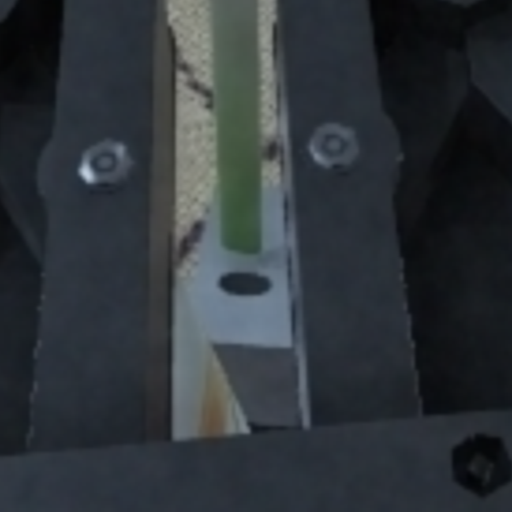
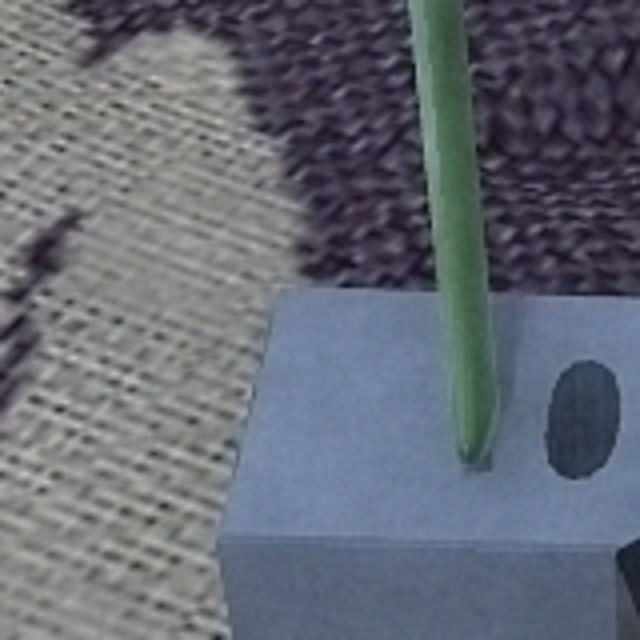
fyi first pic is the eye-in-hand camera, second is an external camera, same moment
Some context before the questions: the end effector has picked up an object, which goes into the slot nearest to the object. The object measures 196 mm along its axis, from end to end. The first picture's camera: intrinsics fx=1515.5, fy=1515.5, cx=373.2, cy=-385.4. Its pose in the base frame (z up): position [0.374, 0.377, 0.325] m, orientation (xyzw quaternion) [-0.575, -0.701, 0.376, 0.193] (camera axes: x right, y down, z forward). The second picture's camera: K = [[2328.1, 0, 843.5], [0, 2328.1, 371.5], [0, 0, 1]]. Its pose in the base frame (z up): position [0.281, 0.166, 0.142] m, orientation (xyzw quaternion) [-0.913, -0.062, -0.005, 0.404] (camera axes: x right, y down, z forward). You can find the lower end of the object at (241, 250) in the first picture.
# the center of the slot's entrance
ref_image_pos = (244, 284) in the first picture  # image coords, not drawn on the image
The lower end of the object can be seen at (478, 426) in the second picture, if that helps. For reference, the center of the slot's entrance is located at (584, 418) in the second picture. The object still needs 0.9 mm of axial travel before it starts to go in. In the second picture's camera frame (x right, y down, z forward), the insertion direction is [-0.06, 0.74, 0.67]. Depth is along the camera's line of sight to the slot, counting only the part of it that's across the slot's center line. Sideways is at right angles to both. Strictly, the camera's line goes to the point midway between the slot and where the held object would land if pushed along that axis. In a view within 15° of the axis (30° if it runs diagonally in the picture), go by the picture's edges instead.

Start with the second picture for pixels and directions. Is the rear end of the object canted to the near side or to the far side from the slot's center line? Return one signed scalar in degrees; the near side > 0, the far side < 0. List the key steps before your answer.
If it were straight, the object would be seen about 46° from end-on
It's seen about 57° from end-on
Its rear end leans 57 - 46 = 11° to the far side, so its leading end points to the near side
Answer: -11
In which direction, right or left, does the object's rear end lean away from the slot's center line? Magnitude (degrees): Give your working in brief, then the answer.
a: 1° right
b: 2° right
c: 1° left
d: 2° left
Leading end at (478, 426)
20 mm back along its center line: (450, 134)
If it were straight, that would be at (461, 169)
The difference has a component of 11.4 px left
At about 17.84 px/mm, that's 11.4 / 17.84 = 0.6 mm
Its rear end leans asin(0.6 / 20) = 2° that way, so its leading end points right
Answer: d
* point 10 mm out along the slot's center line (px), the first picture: (233, 260)
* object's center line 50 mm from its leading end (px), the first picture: (234, 106)
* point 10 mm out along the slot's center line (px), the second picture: (581, 297)
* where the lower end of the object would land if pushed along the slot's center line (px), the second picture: (479, 436)
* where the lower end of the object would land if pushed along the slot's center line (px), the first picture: (241, 252)
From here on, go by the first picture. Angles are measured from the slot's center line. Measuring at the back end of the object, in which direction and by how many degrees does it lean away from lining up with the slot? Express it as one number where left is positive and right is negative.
-11°
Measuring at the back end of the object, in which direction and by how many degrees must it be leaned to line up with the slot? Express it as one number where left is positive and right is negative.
+11°
